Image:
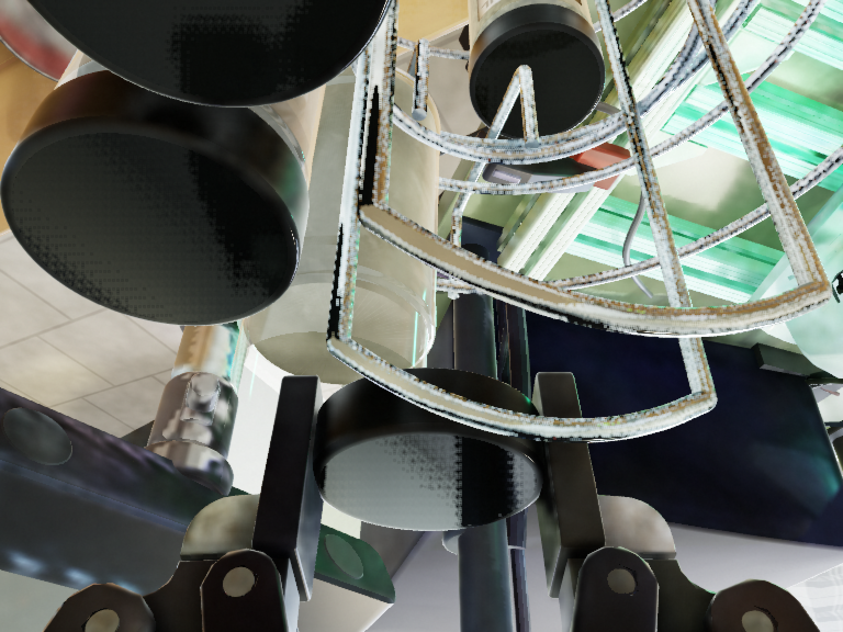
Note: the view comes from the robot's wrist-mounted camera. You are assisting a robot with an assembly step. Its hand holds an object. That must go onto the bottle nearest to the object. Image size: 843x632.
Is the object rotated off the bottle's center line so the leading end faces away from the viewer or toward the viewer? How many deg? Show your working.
Leading end at (428, 429)
10 mm back along its center line: (428, 475)
If it were straight, that would be at (427, 475)
The difference has a component of 0.2 px toward the viewer
At about 2.32 px/mm, that's 0.2 / 2.32 = 0.1 mm
Its tail end leans asin(0.1 / 10) = 1° that way, so its leading end points away from the viewer
Answer: away, 1°
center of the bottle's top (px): (335, 339)
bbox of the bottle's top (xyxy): [247, 282, 422, 385]
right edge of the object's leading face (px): (539, 435)
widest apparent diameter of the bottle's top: 175 px
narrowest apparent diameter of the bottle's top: 101 px
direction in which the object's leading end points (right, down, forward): [0.01, -0.78, 0.62]
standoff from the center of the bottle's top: 20.7 mm
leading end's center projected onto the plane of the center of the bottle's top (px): (430, 346)
